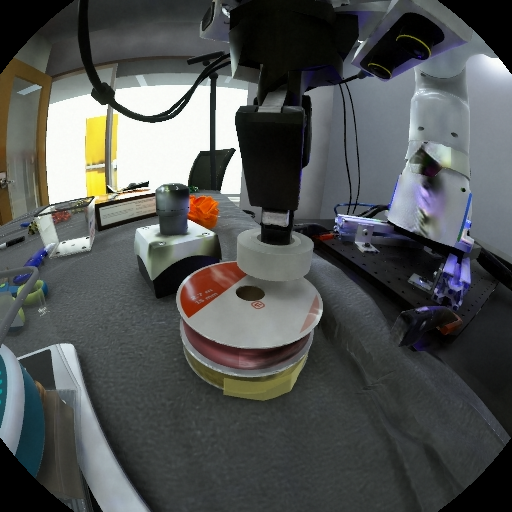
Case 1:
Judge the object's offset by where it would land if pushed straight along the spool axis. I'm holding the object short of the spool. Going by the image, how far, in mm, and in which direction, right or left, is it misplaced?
14.2 mm, right
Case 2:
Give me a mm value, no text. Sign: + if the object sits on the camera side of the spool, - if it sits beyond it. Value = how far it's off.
-22.7
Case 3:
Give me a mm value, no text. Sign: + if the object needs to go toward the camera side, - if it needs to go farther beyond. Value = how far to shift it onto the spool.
22.7
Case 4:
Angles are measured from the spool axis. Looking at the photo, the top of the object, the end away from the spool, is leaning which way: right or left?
left
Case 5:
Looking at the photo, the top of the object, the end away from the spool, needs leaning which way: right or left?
right
